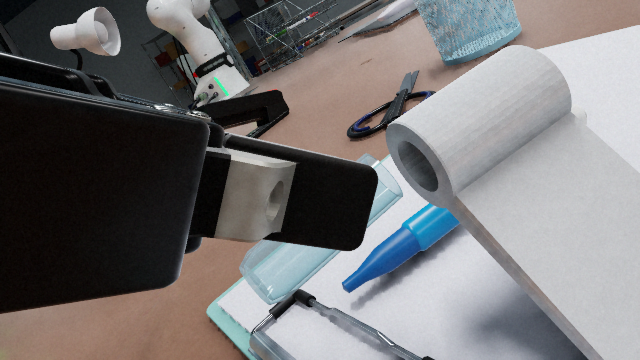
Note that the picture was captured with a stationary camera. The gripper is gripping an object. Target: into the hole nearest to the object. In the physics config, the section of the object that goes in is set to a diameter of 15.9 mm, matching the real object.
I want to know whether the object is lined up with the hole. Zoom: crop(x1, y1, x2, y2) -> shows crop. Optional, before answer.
crop(130, 0, 490, 360)
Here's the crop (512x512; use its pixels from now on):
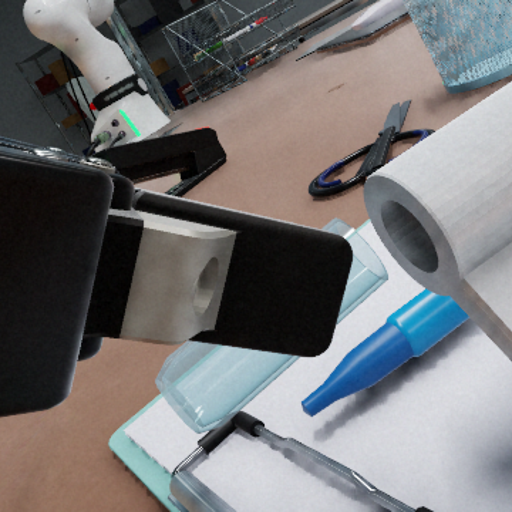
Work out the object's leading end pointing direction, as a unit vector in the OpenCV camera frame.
[0.76, -0.64, 0.11]
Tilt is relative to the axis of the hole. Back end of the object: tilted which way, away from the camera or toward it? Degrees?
Away from the camera, 5°
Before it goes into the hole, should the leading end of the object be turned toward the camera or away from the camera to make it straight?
away
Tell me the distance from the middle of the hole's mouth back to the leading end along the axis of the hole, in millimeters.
9.9 mm
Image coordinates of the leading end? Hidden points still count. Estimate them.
(360, 249)
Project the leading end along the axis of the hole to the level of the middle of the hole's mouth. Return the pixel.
(400, 222)
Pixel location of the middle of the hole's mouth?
(408, 236)
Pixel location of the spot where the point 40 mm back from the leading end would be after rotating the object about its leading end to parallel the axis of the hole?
(184, 370)
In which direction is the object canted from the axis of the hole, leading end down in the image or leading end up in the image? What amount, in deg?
Up, 6 deg
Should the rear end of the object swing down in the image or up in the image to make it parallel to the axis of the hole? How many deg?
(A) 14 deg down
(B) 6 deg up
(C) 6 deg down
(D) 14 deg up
B
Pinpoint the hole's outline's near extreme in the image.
(423, 227)
